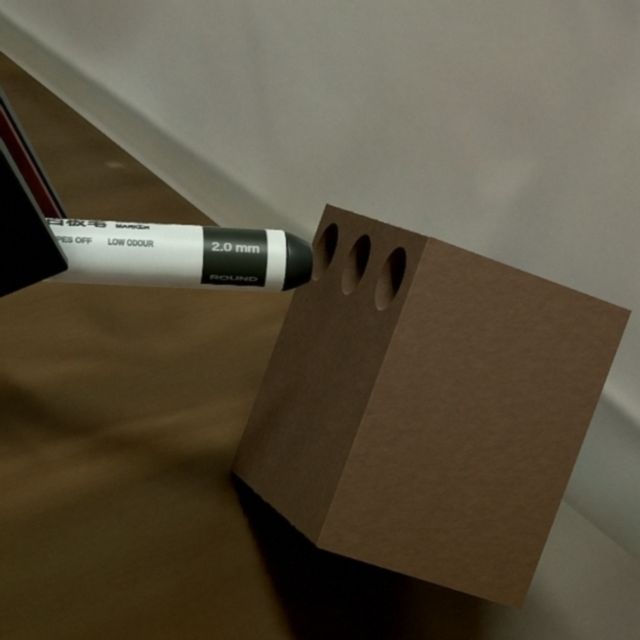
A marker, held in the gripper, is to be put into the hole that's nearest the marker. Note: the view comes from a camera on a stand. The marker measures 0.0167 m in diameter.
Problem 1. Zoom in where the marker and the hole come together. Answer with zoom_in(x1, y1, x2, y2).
zoom_in(0, 90, 390, 480)
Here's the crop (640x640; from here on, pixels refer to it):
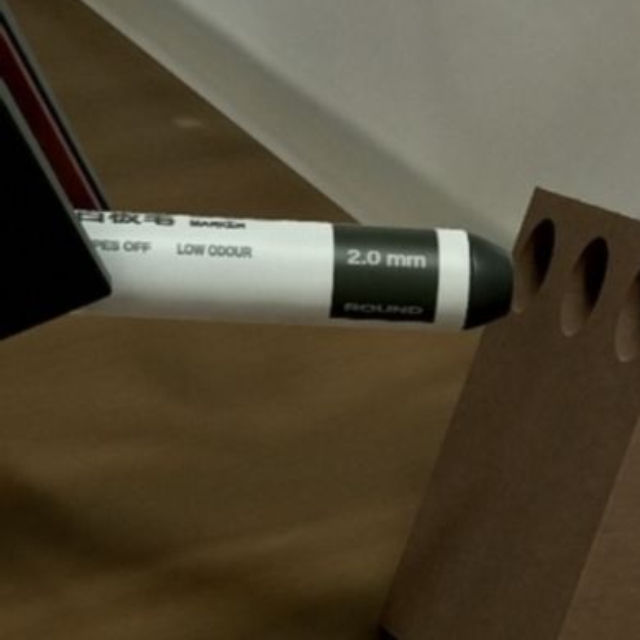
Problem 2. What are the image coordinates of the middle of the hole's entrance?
[584, 286]
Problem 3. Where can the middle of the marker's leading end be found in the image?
[509, 283]
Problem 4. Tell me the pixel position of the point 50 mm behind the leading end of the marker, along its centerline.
[203, 268]
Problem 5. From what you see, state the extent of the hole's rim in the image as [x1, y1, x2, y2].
[560, 237, 608, 335]
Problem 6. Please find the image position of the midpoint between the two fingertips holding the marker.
[37, 256]
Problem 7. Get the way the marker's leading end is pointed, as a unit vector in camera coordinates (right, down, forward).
[0.99, 0.04, 0.15]
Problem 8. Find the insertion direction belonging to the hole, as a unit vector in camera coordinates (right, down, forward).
[0.89, 0.31, 0.32]
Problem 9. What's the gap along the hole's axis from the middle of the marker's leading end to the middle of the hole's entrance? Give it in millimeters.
14.8 mm
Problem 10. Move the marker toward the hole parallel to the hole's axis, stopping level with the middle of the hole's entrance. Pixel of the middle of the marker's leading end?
[590, 312]
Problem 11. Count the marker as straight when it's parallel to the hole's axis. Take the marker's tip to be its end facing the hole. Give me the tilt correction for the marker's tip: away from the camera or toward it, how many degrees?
Away from the camera, 9°
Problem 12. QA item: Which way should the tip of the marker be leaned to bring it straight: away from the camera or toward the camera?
The tip should be leaned 9° away from the camera.
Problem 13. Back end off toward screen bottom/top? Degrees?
Toward screen bottom, 17°
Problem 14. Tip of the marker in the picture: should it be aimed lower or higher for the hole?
lower
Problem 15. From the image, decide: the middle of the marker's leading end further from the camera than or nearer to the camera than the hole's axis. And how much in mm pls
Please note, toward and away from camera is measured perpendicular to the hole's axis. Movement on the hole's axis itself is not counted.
Nearer, 7.2 mm
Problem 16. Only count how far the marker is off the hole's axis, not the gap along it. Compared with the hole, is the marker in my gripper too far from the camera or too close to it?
It's too close to the camera.
